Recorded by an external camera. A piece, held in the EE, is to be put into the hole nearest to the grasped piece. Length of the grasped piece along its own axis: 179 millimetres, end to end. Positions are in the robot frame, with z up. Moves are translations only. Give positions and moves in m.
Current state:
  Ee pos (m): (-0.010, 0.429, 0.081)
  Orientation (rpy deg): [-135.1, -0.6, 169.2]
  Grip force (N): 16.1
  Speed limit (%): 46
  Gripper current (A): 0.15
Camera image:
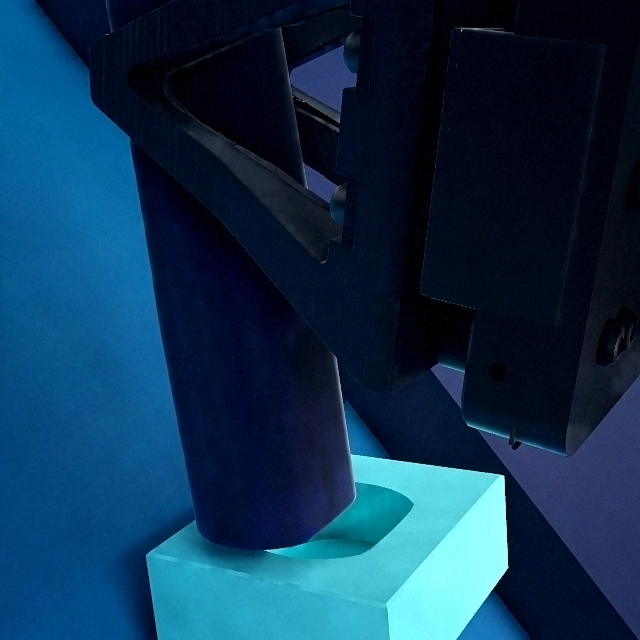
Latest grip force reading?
16.1 N

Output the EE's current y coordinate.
0.429 m

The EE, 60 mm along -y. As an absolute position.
(-0.010, 0.369, 0.081)
